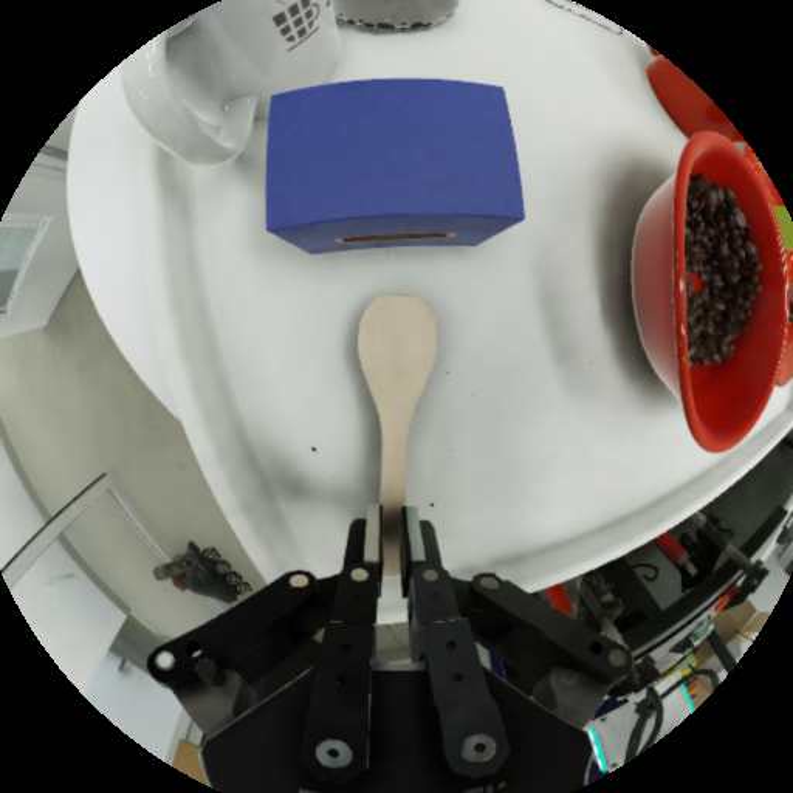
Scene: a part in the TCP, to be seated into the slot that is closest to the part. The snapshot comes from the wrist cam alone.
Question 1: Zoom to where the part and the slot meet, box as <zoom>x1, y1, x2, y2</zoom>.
<zoom>180, 190, 590, 600</zoom>
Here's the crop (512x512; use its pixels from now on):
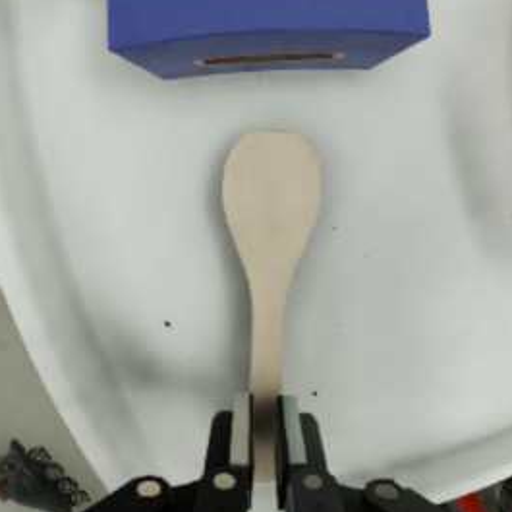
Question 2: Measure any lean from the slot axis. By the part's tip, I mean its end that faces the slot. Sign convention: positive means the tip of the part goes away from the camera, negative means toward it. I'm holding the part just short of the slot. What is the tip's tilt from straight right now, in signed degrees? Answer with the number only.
8
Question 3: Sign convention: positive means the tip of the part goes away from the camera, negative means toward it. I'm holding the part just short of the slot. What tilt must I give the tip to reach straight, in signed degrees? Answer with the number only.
-8
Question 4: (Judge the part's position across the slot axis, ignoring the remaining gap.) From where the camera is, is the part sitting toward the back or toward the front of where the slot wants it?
back
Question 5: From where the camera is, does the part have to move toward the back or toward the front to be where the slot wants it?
front
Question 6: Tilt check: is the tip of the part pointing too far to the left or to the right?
right
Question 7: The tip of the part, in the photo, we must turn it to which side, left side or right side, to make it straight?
left
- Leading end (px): (274, 129)
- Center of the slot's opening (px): (269, 58)
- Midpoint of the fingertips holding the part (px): (264, 413)
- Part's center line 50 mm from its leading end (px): (268, 292)
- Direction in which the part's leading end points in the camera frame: [0.03, -0.98, -0.18]
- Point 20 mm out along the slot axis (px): (274, 130)
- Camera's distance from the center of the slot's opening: 10.5 cm
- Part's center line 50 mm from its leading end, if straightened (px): (282, 284)
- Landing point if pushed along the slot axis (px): (270, 66)
